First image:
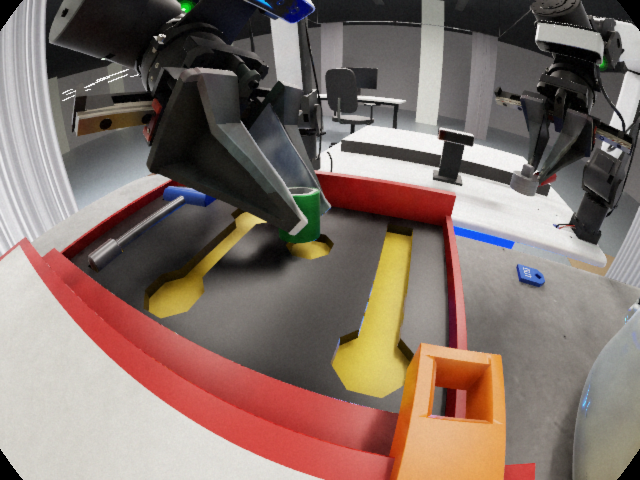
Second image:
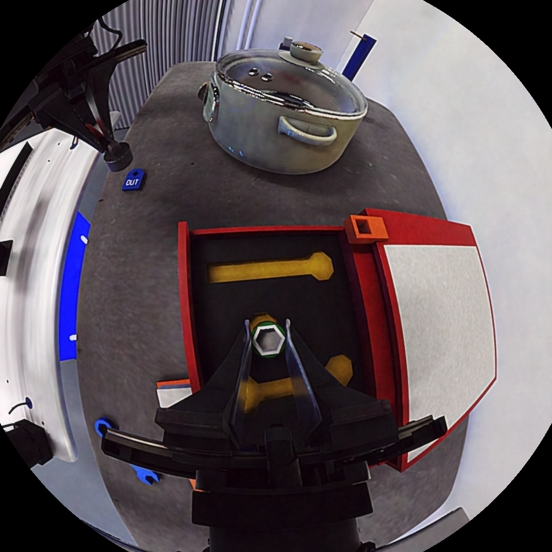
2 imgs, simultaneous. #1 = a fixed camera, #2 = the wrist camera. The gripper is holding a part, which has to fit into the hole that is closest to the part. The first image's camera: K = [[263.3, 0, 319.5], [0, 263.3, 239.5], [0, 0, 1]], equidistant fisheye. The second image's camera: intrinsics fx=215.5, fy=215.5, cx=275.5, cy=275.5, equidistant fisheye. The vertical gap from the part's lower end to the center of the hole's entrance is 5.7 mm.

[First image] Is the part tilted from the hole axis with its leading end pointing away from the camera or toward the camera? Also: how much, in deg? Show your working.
If it were straight, the part would be seen about 57° from end-on
It's seen about 68° from end-on
Its rear end leans 68 - 57 = 11° away from the camera, so its leading end points toward the camera
Final answer: toward, 11°
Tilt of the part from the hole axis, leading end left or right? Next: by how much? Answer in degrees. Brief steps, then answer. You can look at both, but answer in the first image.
Leading end at [299, 235]
20 mm back along its center line: [298, 198]
If it were straight, that would be at [297, 201]
The difference has a component of 0.4 px right
At about 2.0 px/mm, that's 0.4 / 2.0 = 0.2 mm
Its rear end leans asin(0.2 / 20) = 1° that way, so its leading end points left
Final answer: left, 1°
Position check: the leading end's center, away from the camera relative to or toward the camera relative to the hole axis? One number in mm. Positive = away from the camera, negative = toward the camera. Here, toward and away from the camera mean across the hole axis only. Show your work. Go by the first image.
Leading end at [299, 235], hole at [310, 244]
Gap along the axis ≈ 5.7 mm
Pushed straight in, it lands at [300, 243]
Its miss has a component of 0.9 px away from the camera
Scale that way ≈ 1.06 px/mm
Offset = 0.9 / 1.06 = 0.8 mm
Final answer: 0.8
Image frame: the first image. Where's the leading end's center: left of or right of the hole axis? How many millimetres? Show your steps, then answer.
Leading end at [299, 235], hole at [310, 244]
Gap along the axis ≈ 5.7 mm
Pushed straight in, it lands at [300, 243]
Its miss has a component of 10.0 px left
Scale that way ≈ 1.84 px/mm
Offset = 10.0 / 1.84 = 5.4 mm
Final answer: left, 5.4 mm
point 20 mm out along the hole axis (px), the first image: [309, 211]
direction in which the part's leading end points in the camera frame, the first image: [0.00, 0.92, 0.40]
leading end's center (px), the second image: [266, 336]
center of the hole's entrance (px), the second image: [262, 329]
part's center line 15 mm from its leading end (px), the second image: [267, 338]
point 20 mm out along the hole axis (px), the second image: [268, 328]
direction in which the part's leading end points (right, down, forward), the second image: [-0.08, 0.17, 0.98]
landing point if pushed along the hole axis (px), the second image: [265, 336]
